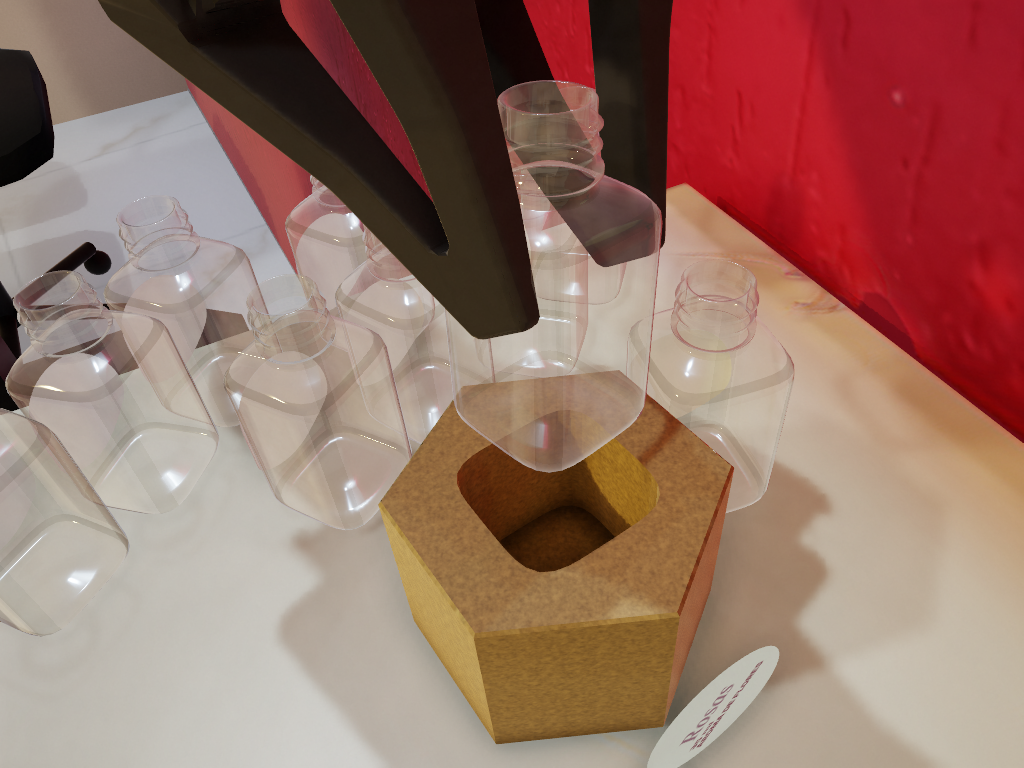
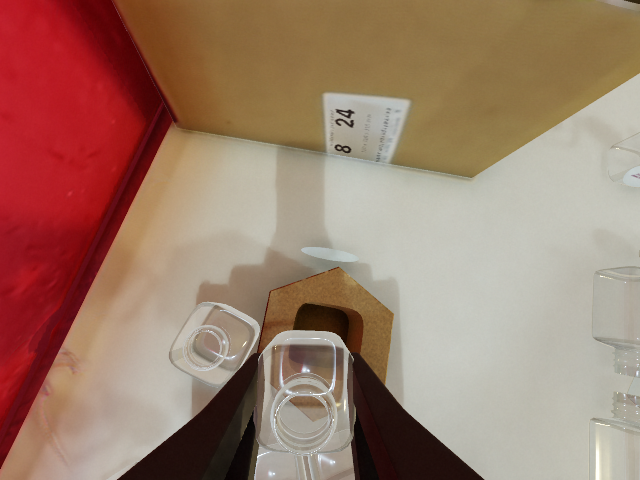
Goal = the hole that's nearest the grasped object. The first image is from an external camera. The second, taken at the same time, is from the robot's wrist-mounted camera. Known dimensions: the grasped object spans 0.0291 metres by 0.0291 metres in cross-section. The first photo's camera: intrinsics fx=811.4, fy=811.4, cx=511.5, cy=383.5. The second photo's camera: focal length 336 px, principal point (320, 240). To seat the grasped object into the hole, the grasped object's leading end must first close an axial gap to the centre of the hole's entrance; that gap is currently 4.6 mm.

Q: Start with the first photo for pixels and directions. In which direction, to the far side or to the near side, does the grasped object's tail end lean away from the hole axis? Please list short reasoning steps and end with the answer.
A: If it were straight, the grasped object would be seen about 43° from end-on
It's seen about 49° from end-on
Its tail end leans 49 - 43 = 6° to the far side, so its leading end points to the near side
=> Far side

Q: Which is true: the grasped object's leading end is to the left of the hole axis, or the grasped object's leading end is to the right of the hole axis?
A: Left

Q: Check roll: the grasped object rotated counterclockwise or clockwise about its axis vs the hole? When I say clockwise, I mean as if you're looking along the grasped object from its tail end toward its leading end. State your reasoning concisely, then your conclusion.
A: Across its leading end, its midline runs from (493, 449) to (599, 380)
Matched to the hole, that would run from (486, 443) to (607, 386)
So it's rolled about 9° counterclockwise
=> Counterclockwise

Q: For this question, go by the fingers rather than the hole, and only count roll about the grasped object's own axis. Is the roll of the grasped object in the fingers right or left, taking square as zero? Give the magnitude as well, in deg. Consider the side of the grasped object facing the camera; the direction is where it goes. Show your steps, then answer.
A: Across its leading end, its midline runs from (493, 449) to (599, 380)
Square in the fingers, that would run from (495, 450) to (598, 380)
So it's rolled about 1° left
=> Left, 1°

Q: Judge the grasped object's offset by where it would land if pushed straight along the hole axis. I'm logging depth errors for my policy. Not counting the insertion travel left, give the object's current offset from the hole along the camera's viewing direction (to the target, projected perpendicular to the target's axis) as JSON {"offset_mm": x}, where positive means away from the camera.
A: {"offset_mm": 13.0}

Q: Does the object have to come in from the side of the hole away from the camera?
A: Yes

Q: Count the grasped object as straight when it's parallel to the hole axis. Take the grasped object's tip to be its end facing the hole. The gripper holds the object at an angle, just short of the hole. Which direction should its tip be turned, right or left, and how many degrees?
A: Right, 2 degrees
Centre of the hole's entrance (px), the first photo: (556, 483)
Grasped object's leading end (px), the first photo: (549, 413)
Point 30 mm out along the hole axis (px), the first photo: (550, 362)
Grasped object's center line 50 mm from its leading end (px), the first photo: (548, 158)
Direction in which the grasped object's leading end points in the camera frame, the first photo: [0.03, 0.78, 0.63]
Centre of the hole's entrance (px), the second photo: (326, 340)
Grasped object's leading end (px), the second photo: (307, 366)
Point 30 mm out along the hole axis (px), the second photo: (339, 348)
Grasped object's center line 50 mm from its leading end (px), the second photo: (304, 408)
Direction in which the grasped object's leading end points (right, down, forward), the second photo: [-0.02, 0.16, 0.99]
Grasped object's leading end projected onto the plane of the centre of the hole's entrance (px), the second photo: (306, 365)
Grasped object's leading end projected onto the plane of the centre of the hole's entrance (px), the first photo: (550, 430)

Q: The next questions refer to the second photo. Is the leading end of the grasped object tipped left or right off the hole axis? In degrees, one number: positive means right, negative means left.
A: 6

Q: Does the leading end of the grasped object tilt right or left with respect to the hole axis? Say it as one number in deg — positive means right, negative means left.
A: 6

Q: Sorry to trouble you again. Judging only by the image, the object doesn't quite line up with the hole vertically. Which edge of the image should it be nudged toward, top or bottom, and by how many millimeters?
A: Top, 9.7 mm

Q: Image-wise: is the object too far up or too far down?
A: Too far down
